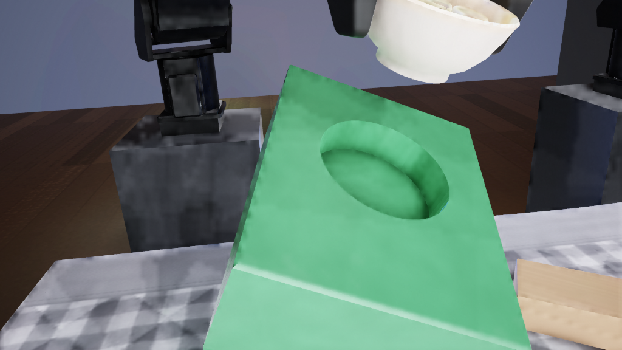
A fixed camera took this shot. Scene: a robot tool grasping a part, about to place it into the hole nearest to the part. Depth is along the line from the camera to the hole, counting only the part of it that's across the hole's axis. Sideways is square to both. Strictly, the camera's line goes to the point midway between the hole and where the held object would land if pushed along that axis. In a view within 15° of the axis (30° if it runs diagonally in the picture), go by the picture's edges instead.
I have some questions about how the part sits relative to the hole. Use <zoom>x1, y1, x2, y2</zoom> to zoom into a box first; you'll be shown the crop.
<zoom>170, 0, 520, 350</zoom>
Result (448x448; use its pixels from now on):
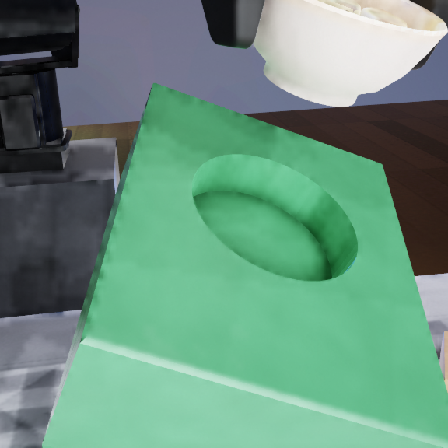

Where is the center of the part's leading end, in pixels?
(309, 84)

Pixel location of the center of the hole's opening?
(276, 211)

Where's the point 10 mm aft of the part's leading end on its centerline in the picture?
(326, 40)

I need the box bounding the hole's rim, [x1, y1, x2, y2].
[191, 154, 357, 281]

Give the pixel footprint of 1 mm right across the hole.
4.4

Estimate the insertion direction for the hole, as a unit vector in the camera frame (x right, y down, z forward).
[-0.32, 0.70, 0.64]

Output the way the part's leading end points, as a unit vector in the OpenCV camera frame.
[-0.26, 0.80, 0.55]

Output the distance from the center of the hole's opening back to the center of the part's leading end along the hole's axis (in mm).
25

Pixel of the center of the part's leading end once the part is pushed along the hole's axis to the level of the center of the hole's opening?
(263, 169)

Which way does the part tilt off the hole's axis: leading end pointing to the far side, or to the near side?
near side

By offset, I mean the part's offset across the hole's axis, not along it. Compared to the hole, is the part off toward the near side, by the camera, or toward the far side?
Toward the far side, 14 mm.

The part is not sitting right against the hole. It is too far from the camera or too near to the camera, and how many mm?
Too far from the camera, by 14 mm.

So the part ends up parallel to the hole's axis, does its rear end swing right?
yes

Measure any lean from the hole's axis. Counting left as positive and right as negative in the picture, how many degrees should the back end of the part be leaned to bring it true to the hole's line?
-7°

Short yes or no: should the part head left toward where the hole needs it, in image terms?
No

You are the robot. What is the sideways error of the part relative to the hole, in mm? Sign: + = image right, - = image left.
-8 mm
